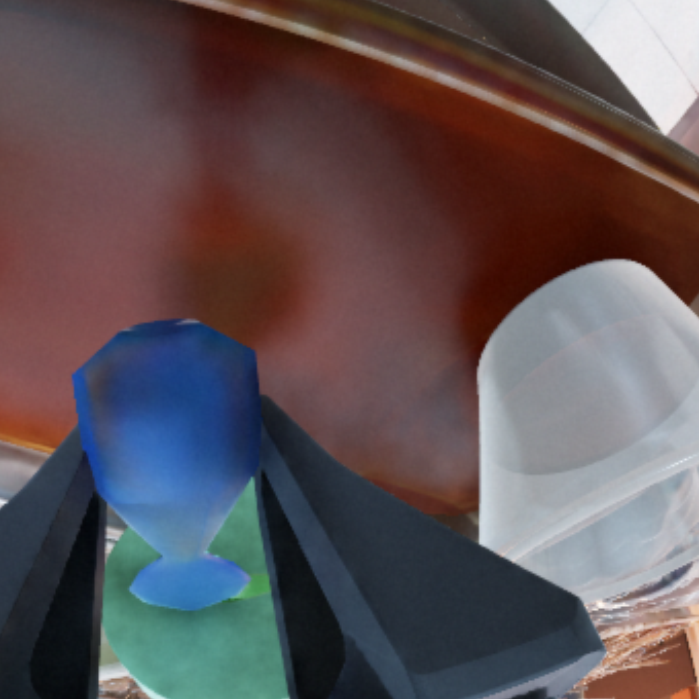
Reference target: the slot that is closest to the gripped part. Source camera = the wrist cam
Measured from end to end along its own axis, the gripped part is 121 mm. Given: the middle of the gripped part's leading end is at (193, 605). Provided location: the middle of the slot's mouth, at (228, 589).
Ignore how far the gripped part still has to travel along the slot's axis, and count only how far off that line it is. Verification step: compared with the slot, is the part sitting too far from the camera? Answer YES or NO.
NO

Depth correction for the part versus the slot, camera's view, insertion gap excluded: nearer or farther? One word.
farther

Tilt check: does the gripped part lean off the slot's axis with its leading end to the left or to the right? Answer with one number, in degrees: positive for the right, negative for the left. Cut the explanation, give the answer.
0

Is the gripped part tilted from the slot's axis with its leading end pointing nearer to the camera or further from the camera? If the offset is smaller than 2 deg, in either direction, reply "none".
none

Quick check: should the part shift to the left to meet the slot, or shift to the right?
It should shift to the right.

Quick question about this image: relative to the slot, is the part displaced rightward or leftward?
It's displaced leftward.

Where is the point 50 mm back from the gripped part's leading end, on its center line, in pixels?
(185, 545)

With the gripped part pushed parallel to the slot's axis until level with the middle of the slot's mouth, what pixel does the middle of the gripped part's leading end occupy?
(193, 606)

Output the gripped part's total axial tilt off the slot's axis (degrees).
0 deg
